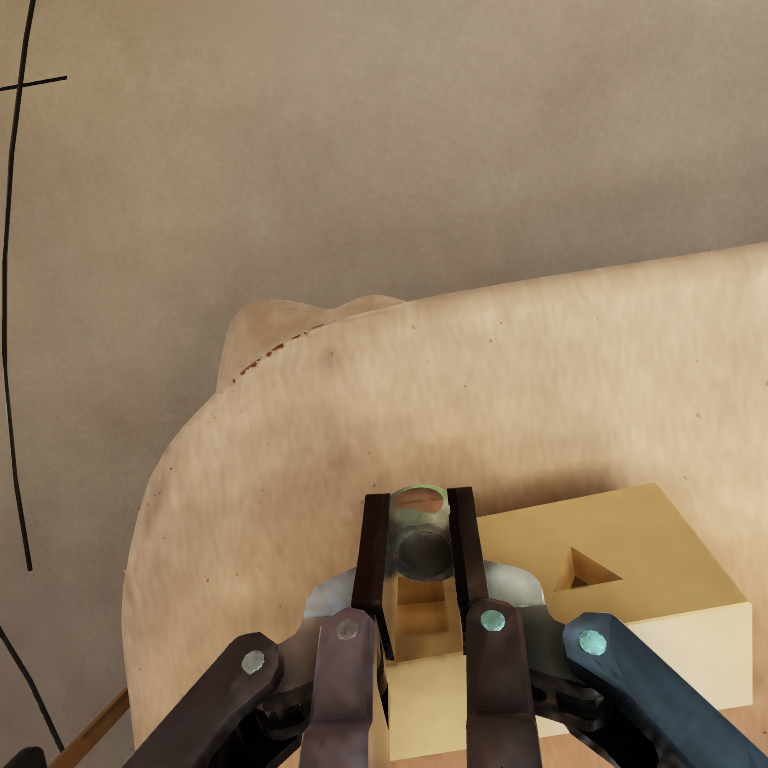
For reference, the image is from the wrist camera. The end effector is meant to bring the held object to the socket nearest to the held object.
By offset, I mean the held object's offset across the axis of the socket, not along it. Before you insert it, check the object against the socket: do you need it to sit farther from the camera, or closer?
Farther

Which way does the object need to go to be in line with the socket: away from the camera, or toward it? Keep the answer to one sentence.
It needs to go away from the camera.

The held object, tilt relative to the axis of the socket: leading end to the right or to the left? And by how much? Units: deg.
Left, 1.4 degrees

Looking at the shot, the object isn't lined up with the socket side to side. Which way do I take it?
Left

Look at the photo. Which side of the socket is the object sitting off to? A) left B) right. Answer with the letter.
B

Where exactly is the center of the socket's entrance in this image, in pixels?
(407, 603)

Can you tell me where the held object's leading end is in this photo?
(430, 559)

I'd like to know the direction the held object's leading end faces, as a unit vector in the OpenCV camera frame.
[0.22, 0.90, 0.37]

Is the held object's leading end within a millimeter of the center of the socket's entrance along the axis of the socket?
No

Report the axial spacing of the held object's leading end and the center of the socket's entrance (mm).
14.4 mm

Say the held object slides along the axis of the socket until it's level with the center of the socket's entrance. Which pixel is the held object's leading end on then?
(440, 599)
